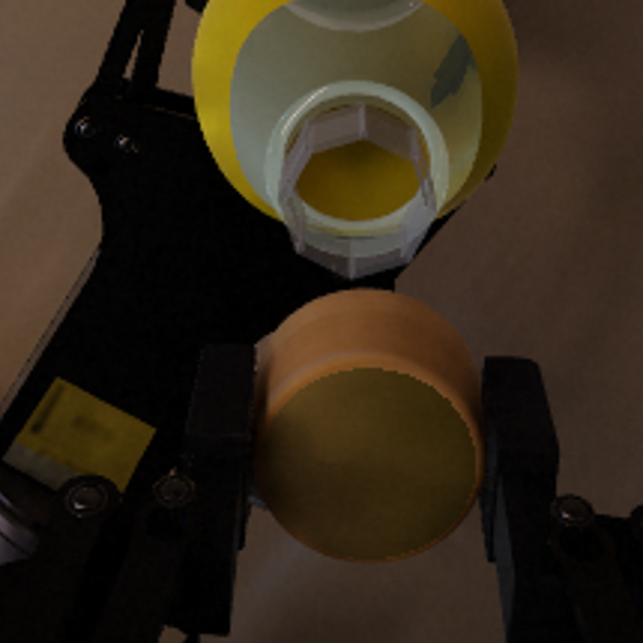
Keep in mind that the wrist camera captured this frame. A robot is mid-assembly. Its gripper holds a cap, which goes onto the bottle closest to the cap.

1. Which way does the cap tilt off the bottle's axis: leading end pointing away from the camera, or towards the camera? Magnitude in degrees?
1° towards
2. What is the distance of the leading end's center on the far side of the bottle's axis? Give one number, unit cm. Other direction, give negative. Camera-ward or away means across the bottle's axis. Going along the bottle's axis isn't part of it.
1.27
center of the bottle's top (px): (357, 205)
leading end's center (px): (366, 389)
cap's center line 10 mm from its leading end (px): (368, 434)
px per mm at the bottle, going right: 6.1
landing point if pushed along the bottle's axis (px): (362, 277)
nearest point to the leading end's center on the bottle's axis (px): (360, 306)
